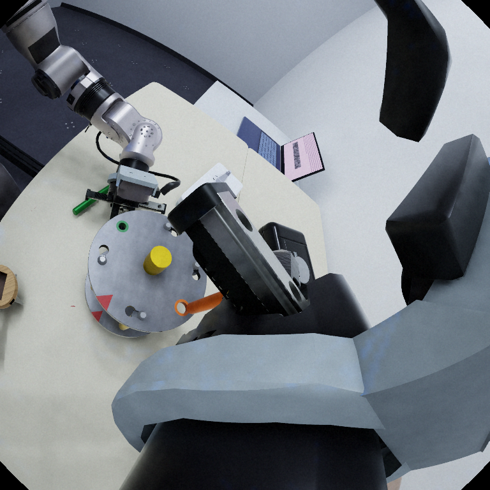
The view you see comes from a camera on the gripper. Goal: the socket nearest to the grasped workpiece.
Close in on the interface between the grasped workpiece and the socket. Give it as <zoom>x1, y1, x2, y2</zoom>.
<zoom>140, 260, 240, 360</zoom>
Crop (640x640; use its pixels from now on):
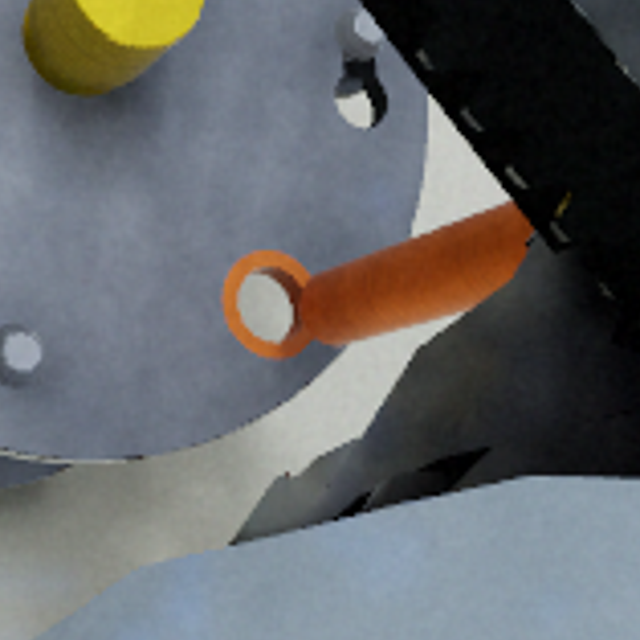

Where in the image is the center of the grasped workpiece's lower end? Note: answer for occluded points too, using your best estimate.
(323, 311)

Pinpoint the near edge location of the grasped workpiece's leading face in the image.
(297, 322)

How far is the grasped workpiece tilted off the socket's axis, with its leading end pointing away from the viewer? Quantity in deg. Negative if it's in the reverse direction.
1

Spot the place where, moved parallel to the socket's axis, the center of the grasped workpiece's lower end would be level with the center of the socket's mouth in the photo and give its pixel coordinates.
(292, 323)

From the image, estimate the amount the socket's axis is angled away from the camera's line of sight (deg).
27 deg

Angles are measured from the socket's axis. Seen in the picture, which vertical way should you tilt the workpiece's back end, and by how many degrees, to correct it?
Up, 2°

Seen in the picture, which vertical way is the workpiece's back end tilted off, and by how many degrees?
Down, 2°

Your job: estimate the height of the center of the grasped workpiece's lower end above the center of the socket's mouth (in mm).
11 mm

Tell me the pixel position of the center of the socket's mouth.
(272, 304)
